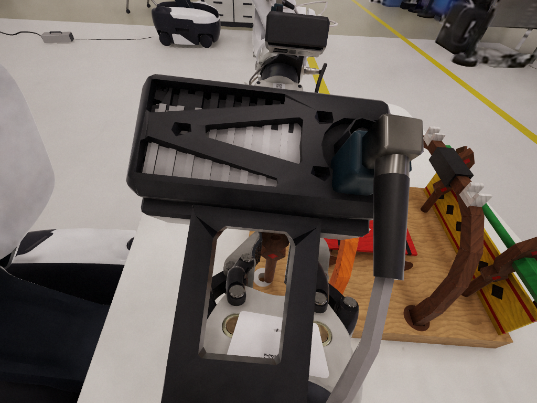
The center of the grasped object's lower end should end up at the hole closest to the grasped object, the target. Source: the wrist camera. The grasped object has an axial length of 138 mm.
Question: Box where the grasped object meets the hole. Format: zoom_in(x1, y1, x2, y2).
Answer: zoom_in(220, 220, 320, 320)
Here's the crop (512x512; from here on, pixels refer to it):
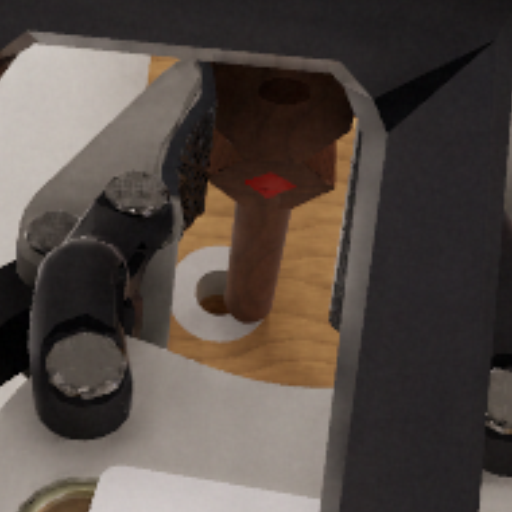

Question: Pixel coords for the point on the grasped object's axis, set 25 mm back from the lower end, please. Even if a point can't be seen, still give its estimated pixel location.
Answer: (254, 262)

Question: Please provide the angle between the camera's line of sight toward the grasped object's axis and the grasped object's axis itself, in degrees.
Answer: 20

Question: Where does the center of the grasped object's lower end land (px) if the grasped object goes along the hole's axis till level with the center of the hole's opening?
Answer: (246, 316)

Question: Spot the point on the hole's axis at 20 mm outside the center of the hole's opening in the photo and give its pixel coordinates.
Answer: (223, 251)

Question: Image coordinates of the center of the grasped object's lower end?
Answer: (247, 305)

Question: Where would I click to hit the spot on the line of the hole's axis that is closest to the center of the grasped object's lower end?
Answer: (220, 281)

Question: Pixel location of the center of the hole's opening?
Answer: (219, 292)

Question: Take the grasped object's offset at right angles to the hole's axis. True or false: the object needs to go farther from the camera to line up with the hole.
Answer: True

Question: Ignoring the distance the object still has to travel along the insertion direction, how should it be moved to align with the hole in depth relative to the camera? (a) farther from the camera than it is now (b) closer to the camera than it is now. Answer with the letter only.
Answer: a

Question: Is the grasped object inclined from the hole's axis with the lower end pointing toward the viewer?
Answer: No

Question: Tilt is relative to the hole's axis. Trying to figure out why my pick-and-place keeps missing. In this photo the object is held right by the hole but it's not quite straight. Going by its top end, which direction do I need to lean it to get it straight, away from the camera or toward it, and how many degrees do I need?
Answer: Away from the camera, 5°
